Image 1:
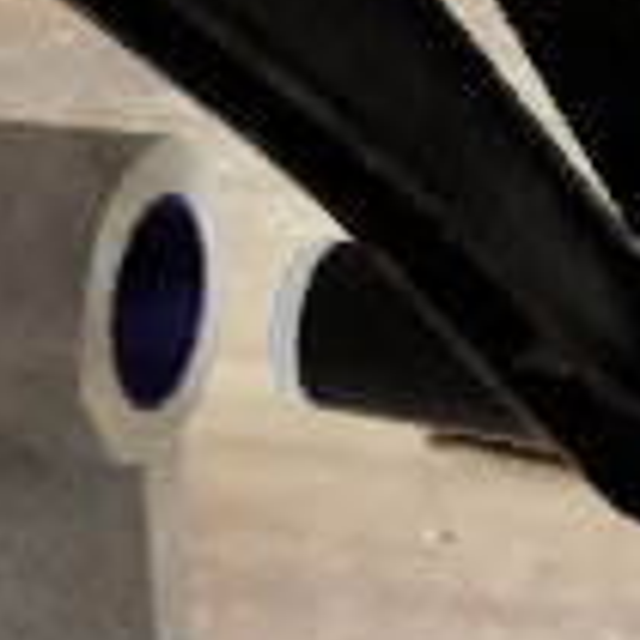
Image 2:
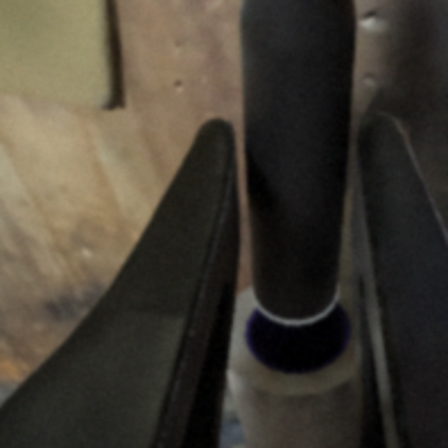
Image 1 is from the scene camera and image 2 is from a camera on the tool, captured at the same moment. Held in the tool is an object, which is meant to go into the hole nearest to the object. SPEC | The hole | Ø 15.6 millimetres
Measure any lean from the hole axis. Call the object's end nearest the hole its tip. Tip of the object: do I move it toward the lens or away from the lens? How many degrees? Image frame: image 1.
Toward the lens, 5°
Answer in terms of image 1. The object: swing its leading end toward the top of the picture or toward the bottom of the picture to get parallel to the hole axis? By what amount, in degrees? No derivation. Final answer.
1° down
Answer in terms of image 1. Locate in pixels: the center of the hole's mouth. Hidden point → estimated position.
(161, 303)
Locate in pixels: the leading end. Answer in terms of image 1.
(292, 318)
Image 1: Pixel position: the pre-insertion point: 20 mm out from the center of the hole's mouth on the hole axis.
(403, 336)
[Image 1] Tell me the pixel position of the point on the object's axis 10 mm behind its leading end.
(414, 337)
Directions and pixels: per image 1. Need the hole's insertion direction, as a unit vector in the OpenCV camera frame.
[-0.90, -0.18, 0.40]
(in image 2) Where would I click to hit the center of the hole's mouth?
(297, 330)
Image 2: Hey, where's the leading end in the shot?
(295, 297)
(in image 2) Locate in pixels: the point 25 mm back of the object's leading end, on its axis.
(296, 202)
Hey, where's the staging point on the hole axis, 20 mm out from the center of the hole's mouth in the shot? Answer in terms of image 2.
(289, 262)
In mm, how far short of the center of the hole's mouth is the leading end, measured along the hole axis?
11.3 mm
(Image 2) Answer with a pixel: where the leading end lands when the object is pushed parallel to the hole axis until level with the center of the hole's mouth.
(299, 333)
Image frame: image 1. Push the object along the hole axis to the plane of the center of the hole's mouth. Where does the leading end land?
(158, 300)
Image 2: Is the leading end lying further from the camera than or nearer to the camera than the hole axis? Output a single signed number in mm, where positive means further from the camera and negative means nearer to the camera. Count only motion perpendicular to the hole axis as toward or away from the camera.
-0.6
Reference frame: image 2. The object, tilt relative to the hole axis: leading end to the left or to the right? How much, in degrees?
4° left
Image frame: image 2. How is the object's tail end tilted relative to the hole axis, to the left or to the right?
Right
